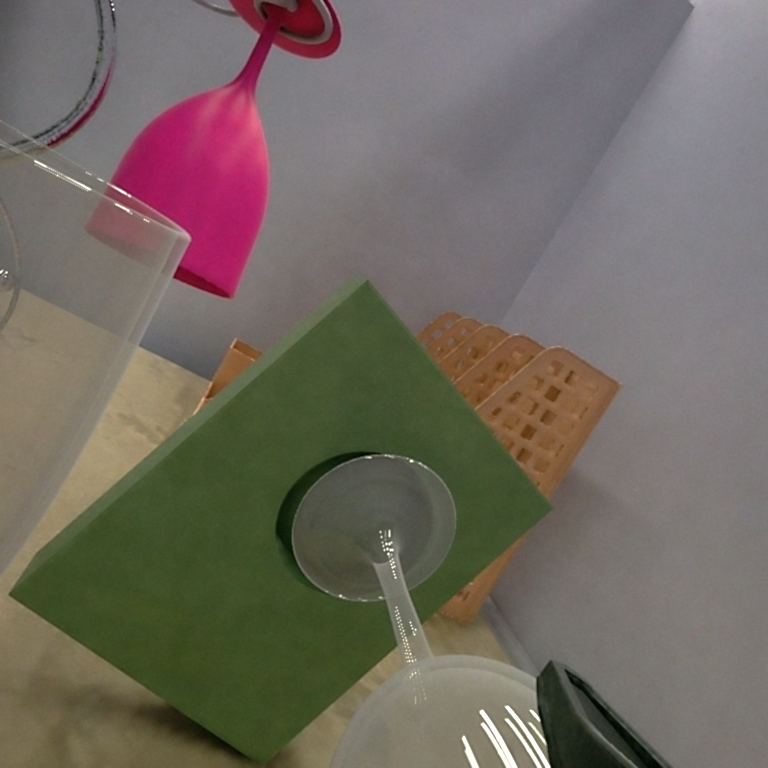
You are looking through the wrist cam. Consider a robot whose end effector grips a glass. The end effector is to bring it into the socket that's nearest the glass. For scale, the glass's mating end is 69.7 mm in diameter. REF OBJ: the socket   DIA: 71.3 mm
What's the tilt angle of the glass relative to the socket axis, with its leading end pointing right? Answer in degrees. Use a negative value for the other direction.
3
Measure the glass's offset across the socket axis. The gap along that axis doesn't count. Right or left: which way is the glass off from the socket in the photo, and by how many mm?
Right, 7.1 mm
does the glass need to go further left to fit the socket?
yes
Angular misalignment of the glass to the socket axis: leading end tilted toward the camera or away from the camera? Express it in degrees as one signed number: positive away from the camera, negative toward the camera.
-2
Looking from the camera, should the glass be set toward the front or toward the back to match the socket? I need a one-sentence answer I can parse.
It should be set toward the back.
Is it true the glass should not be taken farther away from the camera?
No
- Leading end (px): x=375, y=528
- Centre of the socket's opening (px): x=356, y=526
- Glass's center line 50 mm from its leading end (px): x=402, y=611
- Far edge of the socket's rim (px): x=382, y=588
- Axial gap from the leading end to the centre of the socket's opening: 13.6 mm
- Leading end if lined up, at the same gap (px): x=362, y=542
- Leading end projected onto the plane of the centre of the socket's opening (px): x=368, y=513
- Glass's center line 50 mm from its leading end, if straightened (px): x=408, y=603
